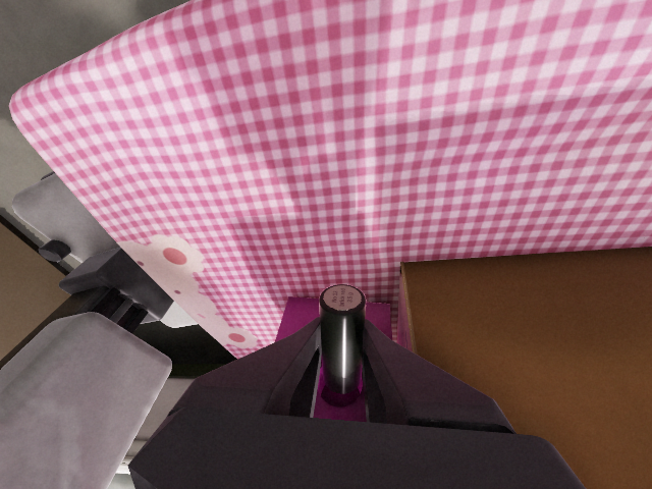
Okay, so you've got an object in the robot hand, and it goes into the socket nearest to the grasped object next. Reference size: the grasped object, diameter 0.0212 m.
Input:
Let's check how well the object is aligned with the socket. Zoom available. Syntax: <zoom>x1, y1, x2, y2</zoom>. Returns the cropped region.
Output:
<zoom>230, 280, 410, 460</zoom>
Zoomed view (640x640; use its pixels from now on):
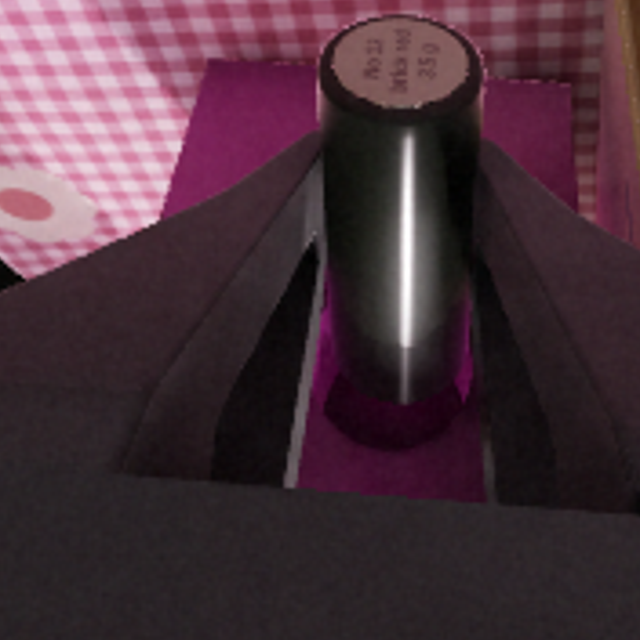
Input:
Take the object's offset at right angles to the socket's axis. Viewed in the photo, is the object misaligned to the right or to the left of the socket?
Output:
Right
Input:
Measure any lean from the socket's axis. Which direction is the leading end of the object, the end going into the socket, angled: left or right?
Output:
left
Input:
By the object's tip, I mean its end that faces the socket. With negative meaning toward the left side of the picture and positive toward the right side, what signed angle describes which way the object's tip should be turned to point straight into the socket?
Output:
+2°
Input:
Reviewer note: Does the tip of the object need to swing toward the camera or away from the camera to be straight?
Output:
The tip needs to swing 13° away from the camera.
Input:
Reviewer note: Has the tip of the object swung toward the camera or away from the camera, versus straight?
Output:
The tip has swung 13° toward the camera.
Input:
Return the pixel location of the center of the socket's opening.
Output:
[389, 357]
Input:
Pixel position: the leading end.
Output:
[398, 334]
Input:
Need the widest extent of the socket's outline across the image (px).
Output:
174 px
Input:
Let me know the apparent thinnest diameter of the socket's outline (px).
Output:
162 px
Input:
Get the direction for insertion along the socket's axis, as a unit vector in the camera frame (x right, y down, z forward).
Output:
[0.06, 0.77, 0.64]
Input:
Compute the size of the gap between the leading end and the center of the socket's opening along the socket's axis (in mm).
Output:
9.1 mm
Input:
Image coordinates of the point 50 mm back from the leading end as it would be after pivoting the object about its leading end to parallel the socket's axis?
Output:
[388, 153]
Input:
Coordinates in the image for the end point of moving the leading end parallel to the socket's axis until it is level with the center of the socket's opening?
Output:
[399, 358]
